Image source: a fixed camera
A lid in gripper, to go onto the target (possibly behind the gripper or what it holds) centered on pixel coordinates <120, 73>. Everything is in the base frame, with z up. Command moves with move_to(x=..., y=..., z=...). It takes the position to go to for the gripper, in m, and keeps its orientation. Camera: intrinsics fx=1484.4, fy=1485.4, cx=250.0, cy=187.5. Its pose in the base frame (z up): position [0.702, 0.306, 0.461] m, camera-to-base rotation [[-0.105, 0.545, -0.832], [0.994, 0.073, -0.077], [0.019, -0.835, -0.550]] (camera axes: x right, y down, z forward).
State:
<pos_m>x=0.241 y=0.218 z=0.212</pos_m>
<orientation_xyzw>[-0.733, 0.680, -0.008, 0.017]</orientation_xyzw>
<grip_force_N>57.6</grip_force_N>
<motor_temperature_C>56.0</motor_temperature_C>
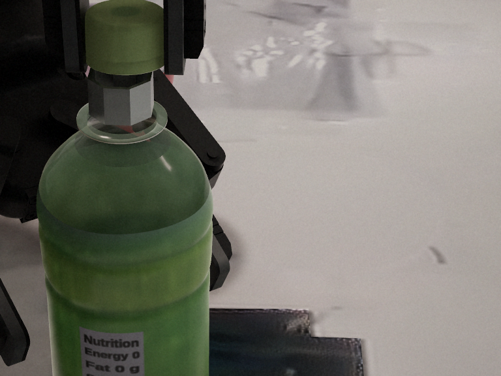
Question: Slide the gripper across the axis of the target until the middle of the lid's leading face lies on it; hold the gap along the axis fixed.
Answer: move_to(x=0.247, y=0.217, z=0.212)
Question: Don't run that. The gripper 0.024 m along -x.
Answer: move_to(x=0.217, y=0.218, z=0.212)
